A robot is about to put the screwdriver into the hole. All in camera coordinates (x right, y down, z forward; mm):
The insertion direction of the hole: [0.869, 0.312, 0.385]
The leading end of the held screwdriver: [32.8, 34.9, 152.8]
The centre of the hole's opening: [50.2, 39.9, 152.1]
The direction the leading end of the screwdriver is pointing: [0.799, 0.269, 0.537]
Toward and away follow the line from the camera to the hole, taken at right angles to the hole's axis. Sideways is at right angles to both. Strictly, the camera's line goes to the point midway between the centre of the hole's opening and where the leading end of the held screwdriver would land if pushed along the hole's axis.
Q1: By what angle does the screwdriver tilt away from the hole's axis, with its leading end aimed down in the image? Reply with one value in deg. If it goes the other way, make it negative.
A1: -2.6
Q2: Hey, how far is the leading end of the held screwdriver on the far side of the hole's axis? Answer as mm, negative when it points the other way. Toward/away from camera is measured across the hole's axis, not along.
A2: 8
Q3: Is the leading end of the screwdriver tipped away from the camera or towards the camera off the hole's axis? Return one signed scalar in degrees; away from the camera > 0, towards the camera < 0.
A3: 9.6
